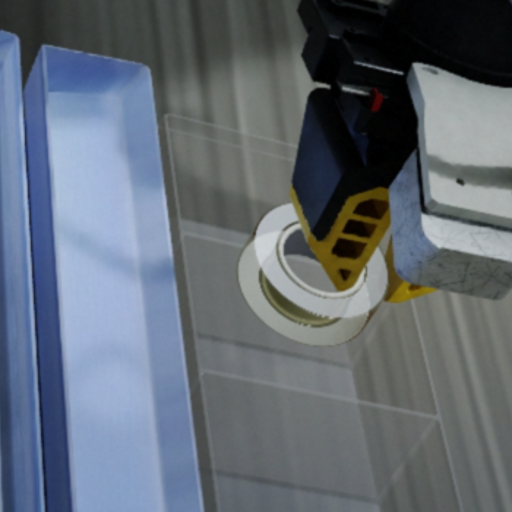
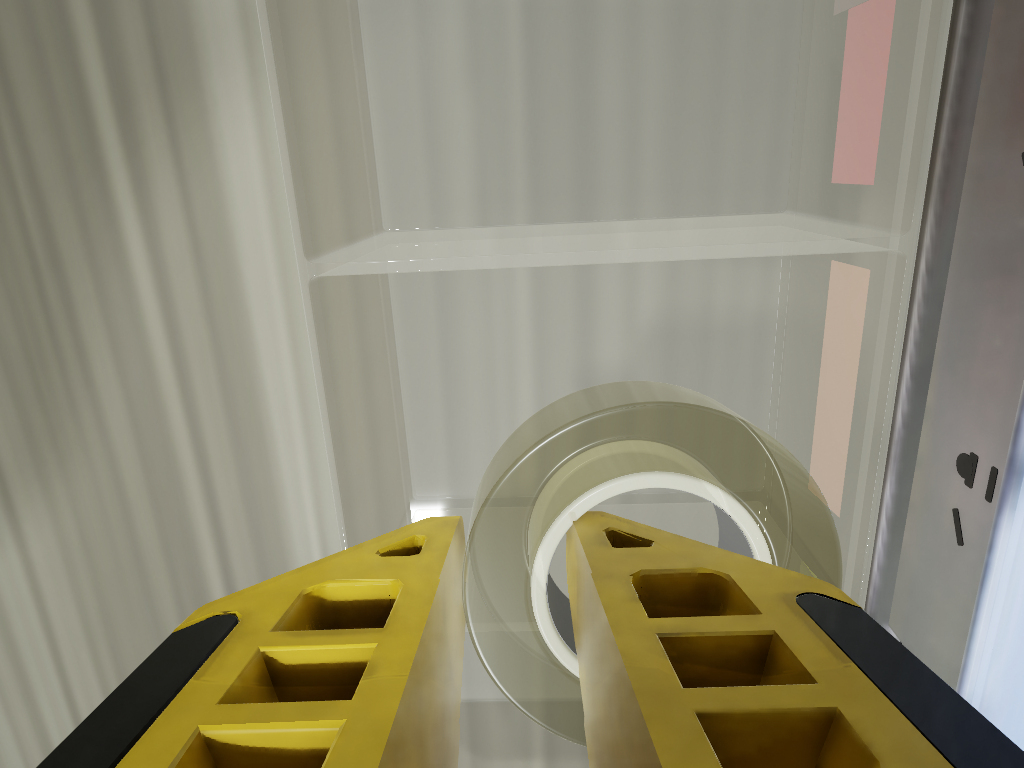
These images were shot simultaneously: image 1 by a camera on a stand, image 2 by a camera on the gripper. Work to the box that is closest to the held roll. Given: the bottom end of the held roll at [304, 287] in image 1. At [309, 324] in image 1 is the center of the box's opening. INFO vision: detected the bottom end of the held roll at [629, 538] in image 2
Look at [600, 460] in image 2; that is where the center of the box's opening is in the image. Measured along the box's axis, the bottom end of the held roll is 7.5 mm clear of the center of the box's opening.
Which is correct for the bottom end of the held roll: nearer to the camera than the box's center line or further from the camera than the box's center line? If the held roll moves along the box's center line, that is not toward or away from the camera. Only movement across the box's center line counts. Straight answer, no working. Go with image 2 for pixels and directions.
further
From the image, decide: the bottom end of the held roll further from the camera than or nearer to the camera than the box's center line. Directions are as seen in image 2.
further
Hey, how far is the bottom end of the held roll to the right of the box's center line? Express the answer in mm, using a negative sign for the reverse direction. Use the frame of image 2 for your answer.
+2
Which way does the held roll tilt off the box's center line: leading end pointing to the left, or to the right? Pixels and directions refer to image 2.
left
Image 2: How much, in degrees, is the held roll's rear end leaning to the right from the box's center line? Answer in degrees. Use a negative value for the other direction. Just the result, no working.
+5
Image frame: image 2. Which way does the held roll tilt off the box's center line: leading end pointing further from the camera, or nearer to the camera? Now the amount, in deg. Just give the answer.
further, 7 deg
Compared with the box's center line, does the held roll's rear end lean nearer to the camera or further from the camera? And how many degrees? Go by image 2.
nearer, 7 deg
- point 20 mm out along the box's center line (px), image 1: [332, 287]
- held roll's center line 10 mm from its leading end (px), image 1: [314, 271]
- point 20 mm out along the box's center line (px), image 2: [613, 520]
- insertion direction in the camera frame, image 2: [0.04, -0.32, 0.95]
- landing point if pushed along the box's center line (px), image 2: [624, 515]
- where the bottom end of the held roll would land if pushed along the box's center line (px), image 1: [295, 301]
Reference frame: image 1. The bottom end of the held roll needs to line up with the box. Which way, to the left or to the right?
right
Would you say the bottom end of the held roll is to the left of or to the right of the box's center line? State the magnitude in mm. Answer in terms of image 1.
left, 9 mm
